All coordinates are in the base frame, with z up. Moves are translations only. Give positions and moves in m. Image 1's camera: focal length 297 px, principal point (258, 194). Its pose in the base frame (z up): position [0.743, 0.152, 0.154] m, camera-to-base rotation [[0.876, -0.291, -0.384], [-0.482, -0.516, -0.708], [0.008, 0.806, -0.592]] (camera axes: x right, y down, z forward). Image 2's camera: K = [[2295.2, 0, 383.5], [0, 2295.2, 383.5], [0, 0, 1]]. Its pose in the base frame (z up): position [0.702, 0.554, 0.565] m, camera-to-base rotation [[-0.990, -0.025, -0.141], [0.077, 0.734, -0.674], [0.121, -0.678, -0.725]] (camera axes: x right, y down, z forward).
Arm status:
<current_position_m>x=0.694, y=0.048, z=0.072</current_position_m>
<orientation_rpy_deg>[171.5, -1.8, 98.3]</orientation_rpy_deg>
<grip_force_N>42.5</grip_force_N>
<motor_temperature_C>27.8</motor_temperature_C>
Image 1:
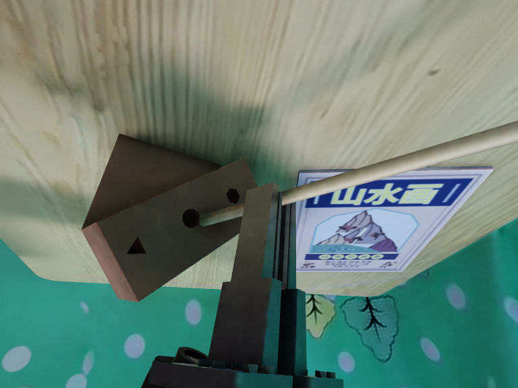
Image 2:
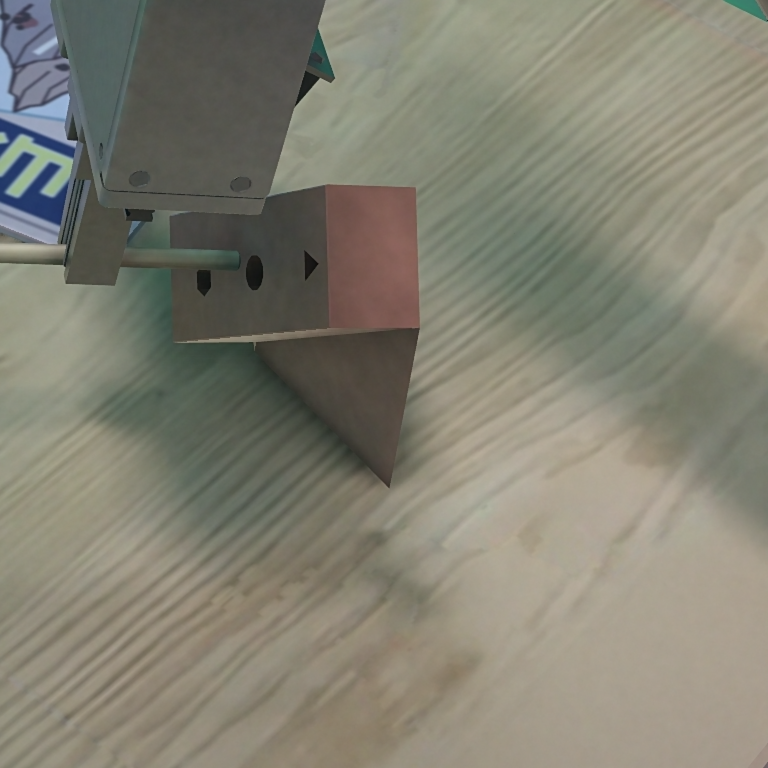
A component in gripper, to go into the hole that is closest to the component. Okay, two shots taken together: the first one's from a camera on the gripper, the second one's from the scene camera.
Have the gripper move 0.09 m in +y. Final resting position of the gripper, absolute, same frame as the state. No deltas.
x=0.694, y=0.138, z=0.072
